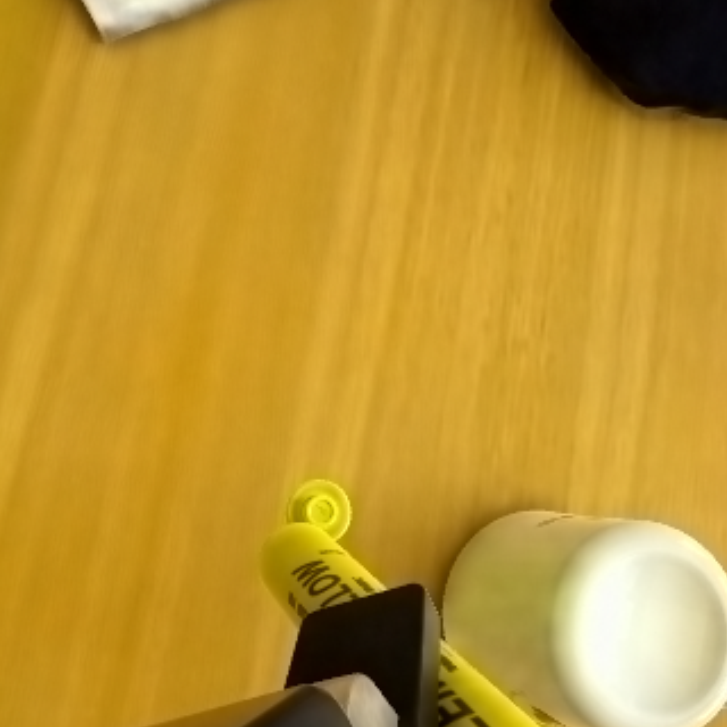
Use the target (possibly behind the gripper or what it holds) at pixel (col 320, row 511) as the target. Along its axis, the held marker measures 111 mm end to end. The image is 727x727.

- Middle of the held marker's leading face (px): [294, 558]
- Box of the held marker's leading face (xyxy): [255, 520, 331, 596]
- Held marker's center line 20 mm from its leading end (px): [325, 593]
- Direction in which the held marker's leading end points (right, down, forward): [-0.40, -0.22, 0.89]
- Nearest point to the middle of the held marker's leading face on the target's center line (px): [341, 502]
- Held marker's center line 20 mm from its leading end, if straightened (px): [306, 558]
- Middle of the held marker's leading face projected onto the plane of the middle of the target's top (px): [279, 558]
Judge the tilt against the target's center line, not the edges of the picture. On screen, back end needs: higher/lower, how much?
Higher, 20.1°
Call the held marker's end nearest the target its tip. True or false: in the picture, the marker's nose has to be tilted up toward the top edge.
False
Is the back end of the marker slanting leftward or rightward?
It slants rightward.
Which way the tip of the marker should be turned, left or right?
It should be turned to the right.
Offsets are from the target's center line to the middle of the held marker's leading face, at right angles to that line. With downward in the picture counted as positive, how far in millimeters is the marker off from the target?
+12.9 mm
